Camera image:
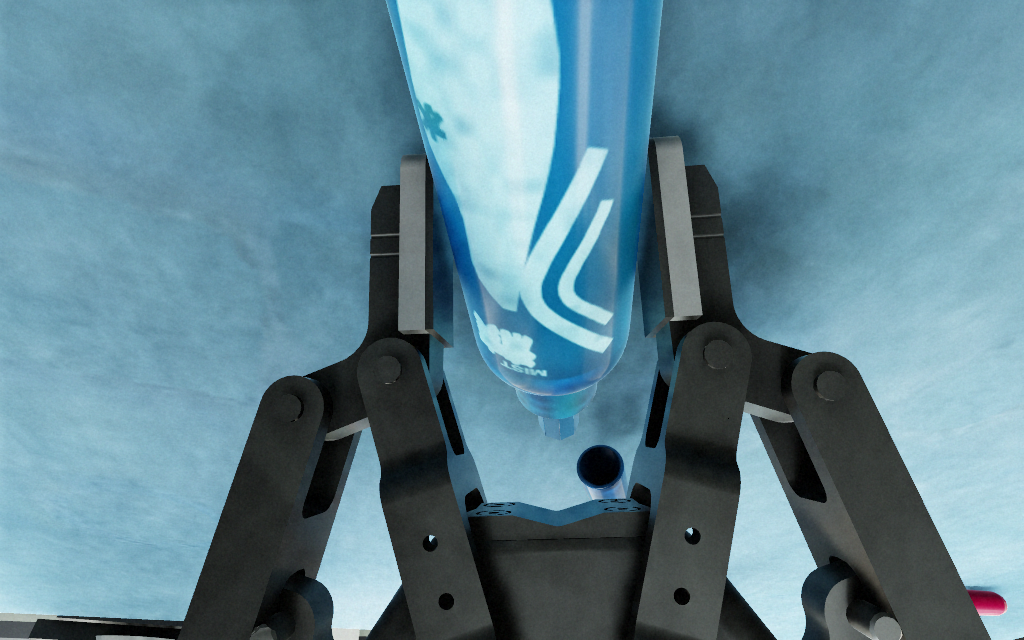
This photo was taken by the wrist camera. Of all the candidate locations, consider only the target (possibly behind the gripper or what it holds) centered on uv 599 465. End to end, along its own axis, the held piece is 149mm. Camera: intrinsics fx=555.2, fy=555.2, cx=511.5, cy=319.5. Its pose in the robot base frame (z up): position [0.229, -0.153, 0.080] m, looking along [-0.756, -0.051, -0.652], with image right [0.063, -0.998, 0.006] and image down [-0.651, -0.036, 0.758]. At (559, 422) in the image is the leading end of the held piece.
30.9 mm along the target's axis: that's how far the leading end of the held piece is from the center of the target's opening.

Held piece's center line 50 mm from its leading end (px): (551, 332)
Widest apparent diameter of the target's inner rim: 40 px
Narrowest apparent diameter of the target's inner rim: 37 px
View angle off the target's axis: 26°
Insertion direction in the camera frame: [0.27, 0.63, 0.73]
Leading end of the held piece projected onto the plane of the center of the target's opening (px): (575, 461)
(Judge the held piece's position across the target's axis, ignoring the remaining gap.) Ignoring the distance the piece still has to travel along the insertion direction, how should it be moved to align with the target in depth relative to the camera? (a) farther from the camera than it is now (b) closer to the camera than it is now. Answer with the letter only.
b
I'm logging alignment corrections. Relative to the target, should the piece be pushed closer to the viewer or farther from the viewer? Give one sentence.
It should be pushed closer to the viewer.
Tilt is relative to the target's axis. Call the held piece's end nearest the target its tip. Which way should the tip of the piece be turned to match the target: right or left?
Right
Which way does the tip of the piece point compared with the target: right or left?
Left
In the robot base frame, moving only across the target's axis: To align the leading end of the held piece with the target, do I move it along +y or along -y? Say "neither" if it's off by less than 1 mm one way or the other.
-y
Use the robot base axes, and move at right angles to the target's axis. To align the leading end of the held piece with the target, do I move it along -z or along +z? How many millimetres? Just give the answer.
+z, 2.7 mm
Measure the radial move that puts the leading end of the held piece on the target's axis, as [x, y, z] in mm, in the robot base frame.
[2.9, -8.5, 2.7]
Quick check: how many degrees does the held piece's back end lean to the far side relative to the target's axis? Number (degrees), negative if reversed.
-3
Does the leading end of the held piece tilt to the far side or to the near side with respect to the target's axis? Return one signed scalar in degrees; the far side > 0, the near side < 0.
+3
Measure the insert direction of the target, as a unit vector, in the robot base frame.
[-0.95, -0.33, 0.00]
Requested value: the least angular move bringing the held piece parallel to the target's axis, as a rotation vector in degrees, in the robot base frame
[0, 1, 9]
